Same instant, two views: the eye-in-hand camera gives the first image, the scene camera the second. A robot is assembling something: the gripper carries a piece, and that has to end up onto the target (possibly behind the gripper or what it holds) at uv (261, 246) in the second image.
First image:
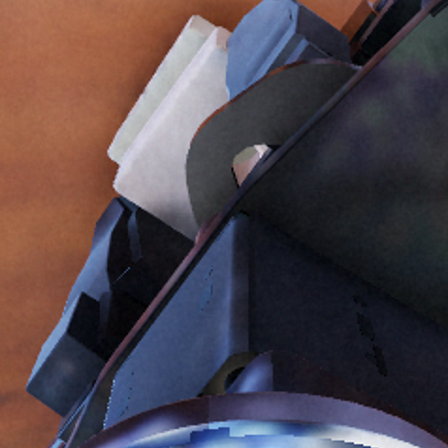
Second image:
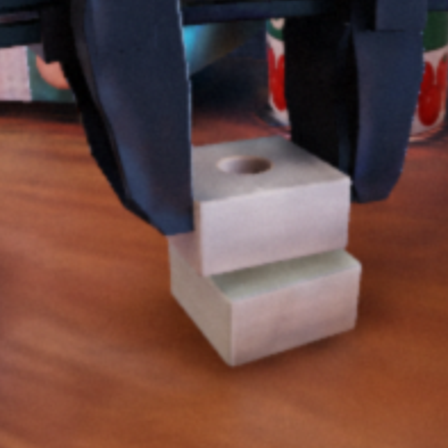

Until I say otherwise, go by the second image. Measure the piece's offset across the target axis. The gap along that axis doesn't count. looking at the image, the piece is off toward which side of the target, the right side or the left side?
the left side
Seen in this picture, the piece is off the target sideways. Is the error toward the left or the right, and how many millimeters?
Toward the left, 3.5 mm
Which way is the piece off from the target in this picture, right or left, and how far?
Left, 3.5 mm
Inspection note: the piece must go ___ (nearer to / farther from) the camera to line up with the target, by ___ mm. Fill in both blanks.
Nearer to, 1.7 mm
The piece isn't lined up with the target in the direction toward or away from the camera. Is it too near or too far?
Too far
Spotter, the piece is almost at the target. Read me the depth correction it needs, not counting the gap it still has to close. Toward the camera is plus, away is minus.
+1.7 mm
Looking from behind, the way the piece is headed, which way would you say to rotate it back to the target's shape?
Counterclockwise.
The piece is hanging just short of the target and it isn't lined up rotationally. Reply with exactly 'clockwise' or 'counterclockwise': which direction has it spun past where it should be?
clockwise
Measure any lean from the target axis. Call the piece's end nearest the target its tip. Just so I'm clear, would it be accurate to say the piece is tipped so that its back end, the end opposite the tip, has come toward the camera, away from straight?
No
